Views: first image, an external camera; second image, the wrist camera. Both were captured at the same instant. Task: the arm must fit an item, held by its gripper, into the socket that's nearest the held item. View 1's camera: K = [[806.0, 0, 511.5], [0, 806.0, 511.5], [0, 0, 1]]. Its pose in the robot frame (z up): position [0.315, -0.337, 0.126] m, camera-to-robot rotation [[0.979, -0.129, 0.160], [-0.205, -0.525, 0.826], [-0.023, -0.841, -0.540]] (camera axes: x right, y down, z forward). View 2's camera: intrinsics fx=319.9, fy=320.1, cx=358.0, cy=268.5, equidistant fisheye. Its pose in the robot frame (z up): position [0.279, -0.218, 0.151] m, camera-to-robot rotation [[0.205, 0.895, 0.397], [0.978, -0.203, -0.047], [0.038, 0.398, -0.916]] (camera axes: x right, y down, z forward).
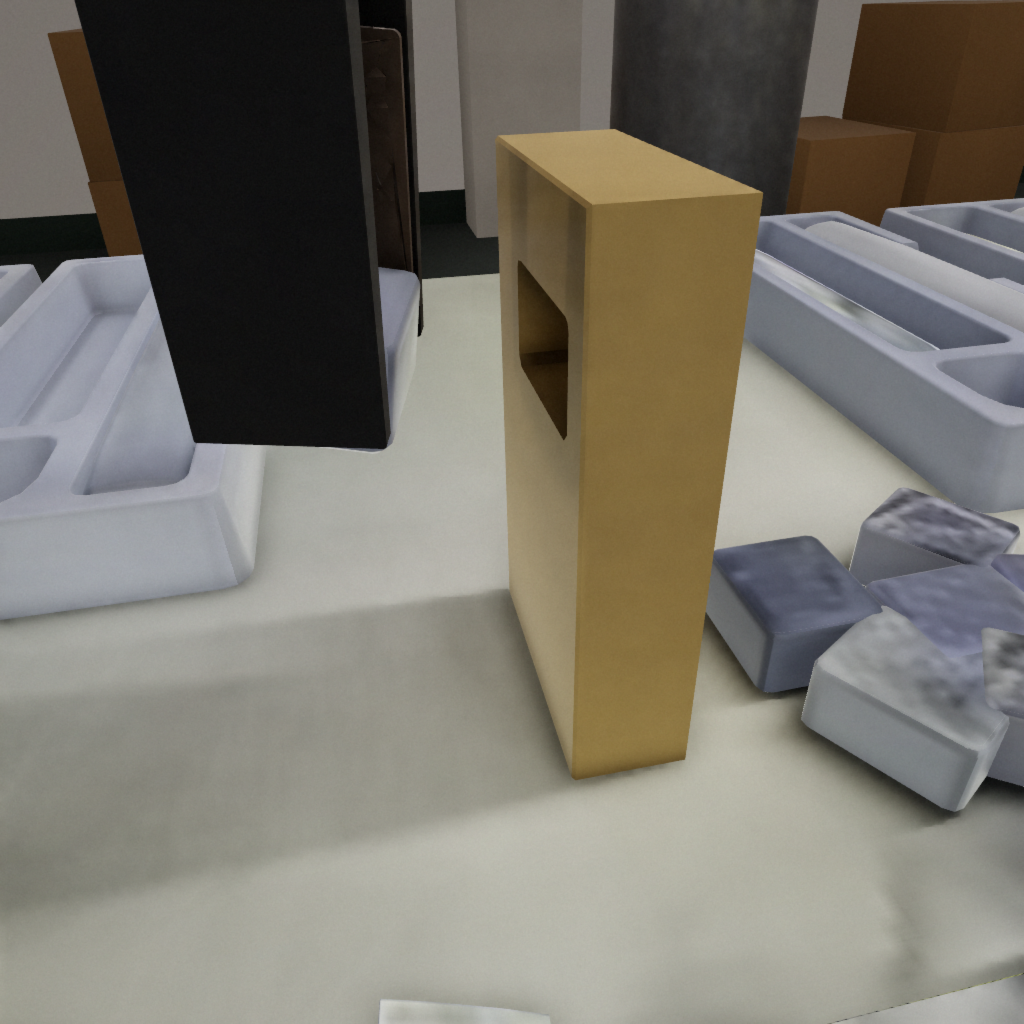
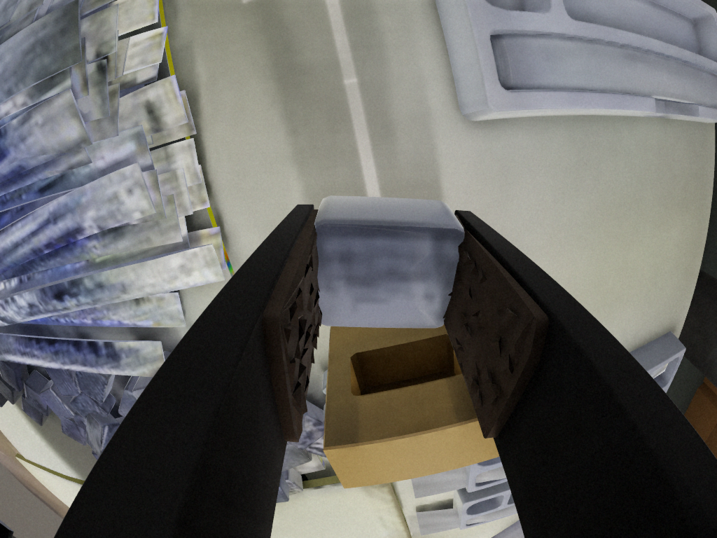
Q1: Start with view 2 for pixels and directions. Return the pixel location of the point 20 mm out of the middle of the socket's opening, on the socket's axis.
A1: [396, 308]
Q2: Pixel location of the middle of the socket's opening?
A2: [405, 363]
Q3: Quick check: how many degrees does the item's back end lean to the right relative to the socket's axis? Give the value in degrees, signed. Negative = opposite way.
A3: 13.3
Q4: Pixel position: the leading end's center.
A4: [380, 308]
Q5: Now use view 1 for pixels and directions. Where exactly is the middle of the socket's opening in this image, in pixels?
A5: [540, 345]
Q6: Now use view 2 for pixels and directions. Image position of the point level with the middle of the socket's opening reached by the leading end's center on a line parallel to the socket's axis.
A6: [392, 369]
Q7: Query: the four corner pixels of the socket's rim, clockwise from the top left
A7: [350, 354], [451, 332], [469, 371], [351, 396]
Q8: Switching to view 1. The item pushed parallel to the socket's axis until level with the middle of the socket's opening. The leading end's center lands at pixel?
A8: [546, 345]
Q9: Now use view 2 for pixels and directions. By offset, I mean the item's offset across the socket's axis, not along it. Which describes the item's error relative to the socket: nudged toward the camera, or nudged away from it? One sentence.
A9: It's nudged toward the camera.
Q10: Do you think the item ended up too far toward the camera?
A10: Yes
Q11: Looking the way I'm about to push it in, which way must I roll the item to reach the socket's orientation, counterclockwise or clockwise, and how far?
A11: Counterclockwise, 3.5°.
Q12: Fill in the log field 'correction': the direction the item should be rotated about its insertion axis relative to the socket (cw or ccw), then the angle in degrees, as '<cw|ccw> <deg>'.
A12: ccw 3.5
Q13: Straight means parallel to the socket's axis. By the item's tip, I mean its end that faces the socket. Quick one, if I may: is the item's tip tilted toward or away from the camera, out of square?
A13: Away
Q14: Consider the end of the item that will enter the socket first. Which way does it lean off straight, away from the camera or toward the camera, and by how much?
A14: Away from the camera, 8.2°
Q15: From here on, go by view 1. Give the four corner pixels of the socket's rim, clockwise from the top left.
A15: [517, 256], [568, 320], [566, 446], [519, 363]
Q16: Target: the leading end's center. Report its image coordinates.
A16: [407, 359]
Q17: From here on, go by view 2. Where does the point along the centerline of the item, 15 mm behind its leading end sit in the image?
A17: [384, 258]
